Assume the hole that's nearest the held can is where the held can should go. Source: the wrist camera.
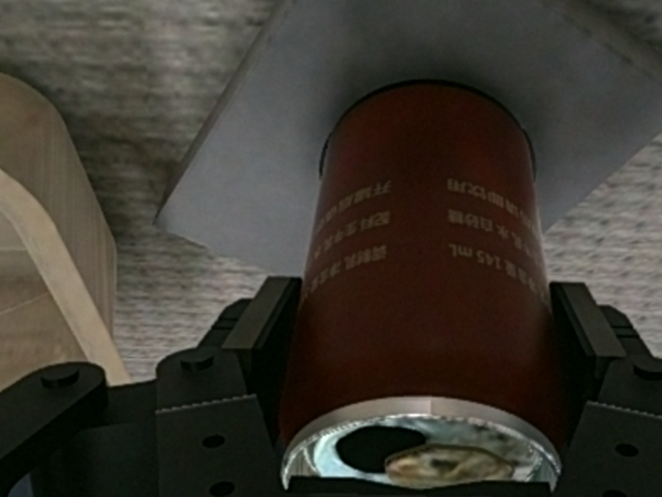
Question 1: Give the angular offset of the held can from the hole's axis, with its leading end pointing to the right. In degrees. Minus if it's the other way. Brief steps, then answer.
Leading end at x=427, y=163
50 mm back along its center line: x=424, y=316
If it were straight, that would be at x=431, y=318
The difference has a component of 6.2 px to the left
At about 4.77 px/mm, that's 6.2 / 4.77 = 1.3 mm
Its back end leans asin(1.3 / 50) = 1° that way, so its leading end points to the right
So: 1
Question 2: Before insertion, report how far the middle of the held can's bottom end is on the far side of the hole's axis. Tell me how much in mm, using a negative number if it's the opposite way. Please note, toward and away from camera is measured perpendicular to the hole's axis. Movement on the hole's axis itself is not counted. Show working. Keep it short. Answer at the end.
Leading end at x=427, y=163, hole at x=427, y=176
Gap along the axis ≈ 1.2 mm
Pushed straight in, it lands at x=427, y=160
Its miss has a component of 16.2 px nearer to the camera
Scale that way ≈ 2.88 px/mm
Offset = 16.2 / 2.88 = 5.6 mm
So: -5.6
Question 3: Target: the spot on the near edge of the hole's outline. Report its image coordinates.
x=425, y=86
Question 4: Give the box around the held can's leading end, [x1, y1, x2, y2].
[326, 77, 529, 234]
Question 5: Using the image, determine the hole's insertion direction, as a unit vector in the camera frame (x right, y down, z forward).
[0.00, -0.70, 0.71]
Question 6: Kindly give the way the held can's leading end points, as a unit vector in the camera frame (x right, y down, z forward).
[0.02, -0.69, 0.72]
